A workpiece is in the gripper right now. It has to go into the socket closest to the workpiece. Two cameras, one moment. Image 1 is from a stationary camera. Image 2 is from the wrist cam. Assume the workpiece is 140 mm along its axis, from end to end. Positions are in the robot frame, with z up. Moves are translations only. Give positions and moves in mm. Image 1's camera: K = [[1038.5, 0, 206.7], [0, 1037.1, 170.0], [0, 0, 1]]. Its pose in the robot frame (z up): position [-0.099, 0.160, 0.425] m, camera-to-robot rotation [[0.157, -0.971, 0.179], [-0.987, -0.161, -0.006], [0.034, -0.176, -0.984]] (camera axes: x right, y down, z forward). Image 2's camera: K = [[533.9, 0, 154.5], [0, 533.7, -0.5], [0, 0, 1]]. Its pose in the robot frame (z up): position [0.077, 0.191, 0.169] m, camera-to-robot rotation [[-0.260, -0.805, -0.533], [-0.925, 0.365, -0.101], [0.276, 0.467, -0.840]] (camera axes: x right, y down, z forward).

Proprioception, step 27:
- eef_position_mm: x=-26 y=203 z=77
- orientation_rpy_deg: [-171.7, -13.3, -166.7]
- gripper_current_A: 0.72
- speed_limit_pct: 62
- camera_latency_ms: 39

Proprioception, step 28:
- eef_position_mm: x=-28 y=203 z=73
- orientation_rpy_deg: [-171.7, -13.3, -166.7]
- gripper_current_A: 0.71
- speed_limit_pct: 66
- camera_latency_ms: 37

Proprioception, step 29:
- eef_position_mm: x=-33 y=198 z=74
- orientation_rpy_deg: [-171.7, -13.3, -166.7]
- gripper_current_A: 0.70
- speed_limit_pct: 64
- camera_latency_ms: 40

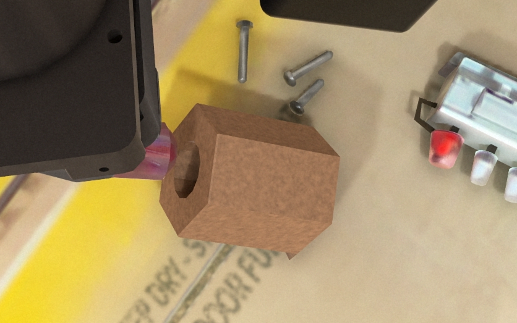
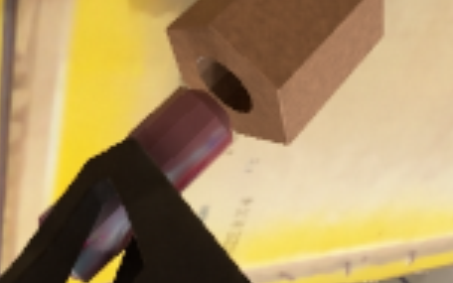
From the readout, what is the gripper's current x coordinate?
-33
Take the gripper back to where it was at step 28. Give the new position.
x=-28 y=203 z=73
